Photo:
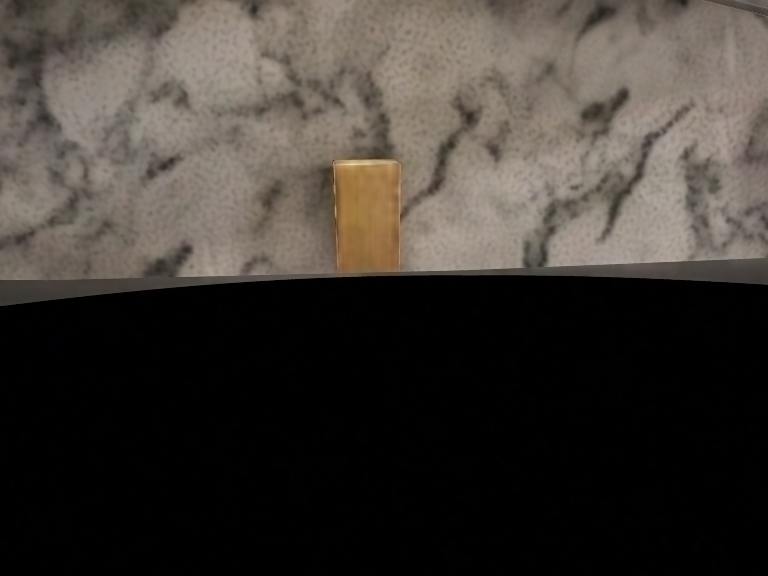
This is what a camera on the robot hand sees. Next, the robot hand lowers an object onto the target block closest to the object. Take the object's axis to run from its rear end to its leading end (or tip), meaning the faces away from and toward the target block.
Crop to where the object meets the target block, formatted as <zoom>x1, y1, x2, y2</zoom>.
<zoom>220, 100, 540, 420</zoom>
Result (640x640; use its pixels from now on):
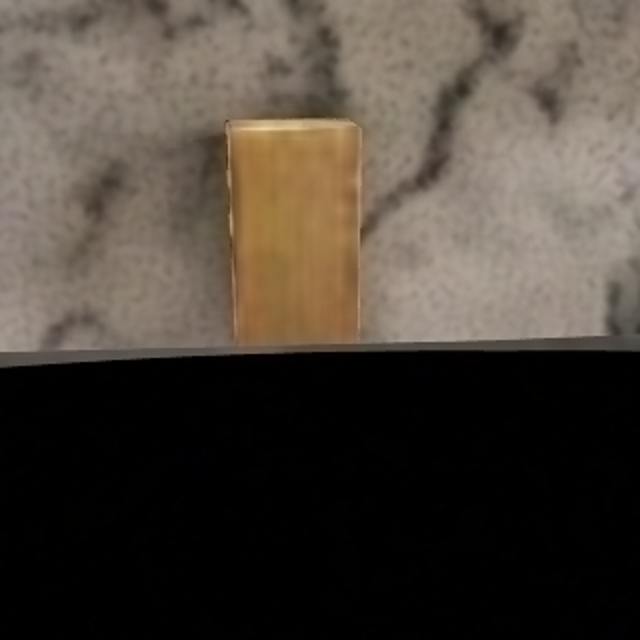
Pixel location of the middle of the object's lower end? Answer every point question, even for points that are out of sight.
[291, 298]
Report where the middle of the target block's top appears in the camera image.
[286, 287]
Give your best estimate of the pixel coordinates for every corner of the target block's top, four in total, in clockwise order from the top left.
[222, 118], [336, 115], [347, 446], [239, 451]
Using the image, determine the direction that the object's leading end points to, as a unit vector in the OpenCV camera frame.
[-0.14, -0.36, 0.92]
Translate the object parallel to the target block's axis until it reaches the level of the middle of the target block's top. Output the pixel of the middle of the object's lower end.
[289, 295]
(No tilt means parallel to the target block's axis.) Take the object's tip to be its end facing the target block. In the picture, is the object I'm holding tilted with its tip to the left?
Yes
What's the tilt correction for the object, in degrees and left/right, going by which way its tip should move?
5° right
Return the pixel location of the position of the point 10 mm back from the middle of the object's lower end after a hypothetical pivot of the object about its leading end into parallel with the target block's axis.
[292, 301]
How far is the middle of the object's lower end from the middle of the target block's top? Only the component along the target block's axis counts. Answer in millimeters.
Unclear from nearly end-on: about 0 to 18 mm. A side view would help.
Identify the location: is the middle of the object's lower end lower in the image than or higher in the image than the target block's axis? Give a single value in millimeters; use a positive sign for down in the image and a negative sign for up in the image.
+1.9
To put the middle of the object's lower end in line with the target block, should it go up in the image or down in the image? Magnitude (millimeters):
Up, 1.9 mm
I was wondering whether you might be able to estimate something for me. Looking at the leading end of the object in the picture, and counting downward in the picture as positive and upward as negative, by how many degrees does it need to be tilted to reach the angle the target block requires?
+13°
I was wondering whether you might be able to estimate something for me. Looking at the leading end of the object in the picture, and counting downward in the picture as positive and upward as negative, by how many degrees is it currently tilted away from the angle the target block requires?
-13°
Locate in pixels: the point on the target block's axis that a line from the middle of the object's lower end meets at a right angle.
[288, 289]
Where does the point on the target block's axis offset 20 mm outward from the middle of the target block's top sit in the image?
[288, 291]
